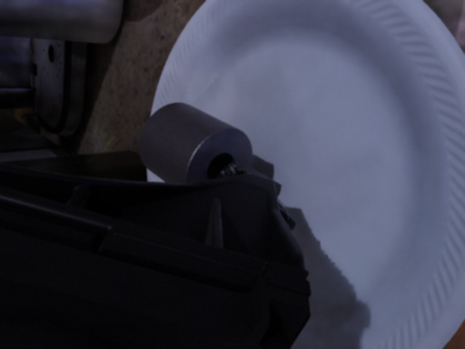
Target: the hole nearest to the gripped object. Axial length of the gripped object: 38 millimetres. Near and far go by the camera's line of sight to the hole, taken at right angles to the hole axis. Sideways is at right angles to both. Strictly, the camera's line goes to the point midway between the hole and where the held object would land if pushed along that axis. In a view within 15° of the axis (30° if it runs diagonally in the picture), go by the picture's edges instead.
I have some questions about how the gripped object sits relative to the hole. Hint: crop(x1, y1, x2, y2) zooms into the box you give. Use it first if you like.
crop(180, 110, 280, 210)
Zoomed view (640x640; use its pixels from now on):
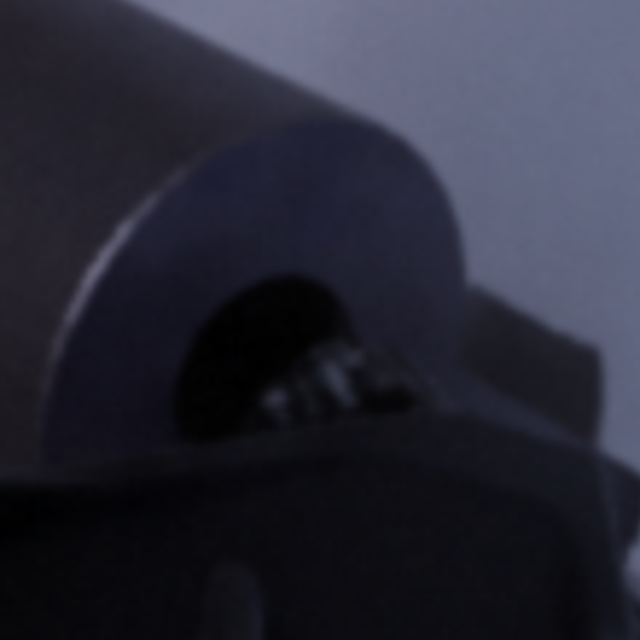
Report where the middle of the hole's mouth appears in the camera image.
[266, 380]
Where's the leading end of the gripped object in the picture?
[319, 417]
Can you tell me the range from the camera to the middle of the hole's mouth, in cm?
18.8 cm
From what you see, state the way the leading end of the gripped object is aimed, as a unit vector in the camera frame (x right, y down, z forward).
[-0.55, -0.60, 0.58]
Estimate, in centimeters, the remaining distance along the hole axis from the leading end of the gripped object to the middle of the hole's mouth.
0.6 cm
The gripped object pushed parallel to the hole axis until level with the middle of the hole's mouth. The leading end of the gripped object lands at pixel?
[264, 383]
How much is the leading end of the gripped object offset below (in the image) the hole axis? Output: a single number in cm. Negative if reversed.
0.0
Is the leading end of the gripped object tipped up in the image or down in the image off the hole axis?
Up
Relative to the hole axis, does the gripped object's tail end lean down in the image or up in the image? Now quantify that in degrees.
Down, 13 degrees
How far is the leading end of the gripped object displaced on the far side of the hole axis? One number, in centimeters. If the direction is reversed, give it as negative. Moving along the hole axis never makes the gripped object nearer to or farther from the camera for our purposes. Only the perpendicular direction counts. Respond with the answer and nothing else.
0.0
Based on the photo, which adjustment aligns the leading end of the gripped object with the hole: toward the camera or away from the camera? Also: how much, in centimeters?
0.0 cm
